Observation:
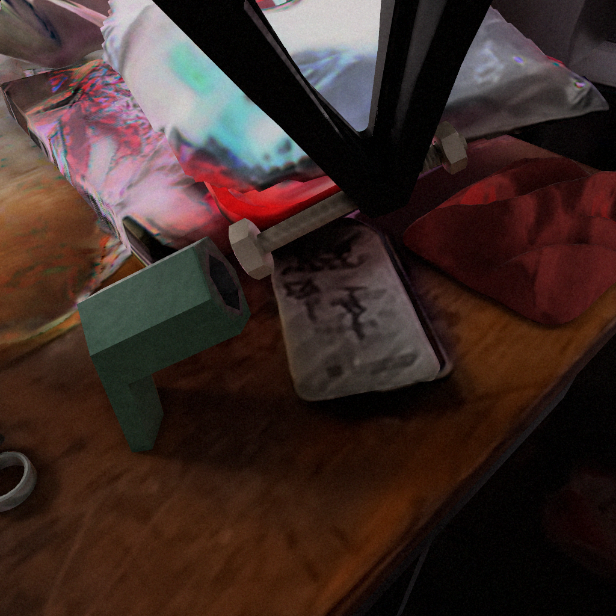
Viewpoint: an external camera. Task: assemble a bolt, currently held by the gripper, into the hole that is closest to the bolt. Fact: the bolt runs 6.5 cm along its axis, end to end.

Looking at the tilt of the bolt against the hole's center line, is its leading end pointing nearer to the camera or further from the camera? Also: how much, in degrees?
1 deg nearer
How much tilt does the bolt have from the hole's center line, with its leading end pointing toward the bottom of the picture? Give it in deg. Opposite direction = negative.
1
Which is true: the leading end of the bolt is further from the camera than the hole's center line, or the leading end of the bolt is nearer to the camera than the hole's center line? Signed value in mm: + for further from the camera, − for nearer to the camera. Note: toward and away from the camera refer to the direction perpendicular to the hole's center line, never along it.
-2.2
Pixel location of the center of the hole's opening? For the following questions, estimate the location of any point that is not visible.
(224, 282)
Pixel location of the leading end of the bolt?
(242, 254)
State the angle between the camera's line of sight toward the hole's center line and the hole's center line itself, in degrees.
72
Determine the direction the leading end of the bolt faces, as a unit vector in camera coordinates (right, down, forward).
[-0.89, 0.43, 0.18]
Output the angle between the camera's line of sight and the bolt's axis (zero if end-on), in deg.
76
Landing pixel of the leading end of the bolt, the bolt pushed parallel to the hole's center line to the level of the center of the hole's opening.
(214, 267)
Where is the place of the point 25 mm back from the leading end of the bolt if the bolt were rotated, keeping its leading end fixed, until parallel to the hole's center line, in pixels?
(322, 215)
